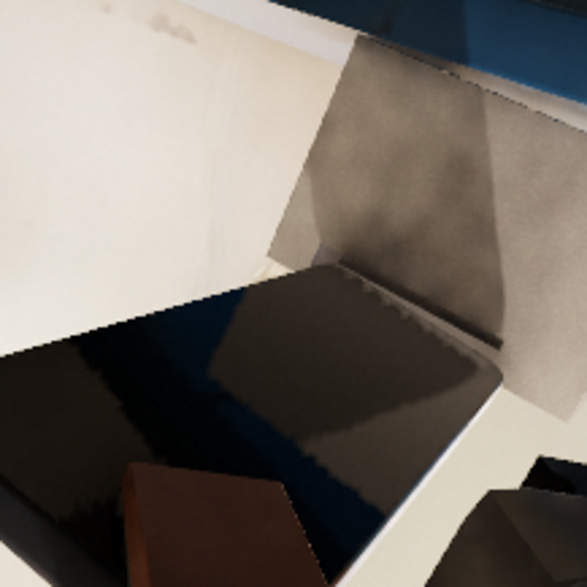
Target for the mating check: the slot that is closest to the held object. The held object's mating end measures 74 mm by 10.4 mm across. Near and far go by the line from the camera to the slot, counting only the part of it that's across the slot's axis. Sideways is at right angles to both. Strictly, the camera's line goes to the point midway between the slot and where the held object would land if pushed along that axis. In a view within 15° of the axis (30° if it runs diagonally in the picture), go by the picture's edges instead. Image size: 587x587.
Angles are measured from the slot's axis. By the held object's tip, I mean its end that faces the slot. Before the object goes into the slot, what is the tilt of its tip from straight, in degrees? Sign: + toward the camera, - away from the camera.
+2.9°
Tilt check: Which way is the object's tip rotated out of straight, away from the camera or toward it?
The tip is rotated 2.9° toward the camera.
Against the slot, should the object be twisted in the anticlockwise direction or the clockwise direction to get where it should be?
anticlockwise
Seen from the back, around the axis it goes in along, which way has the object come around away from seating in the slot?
Clockwise
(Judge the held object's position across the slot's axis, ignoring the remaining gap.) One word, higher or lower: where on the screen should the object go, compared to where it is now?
higher
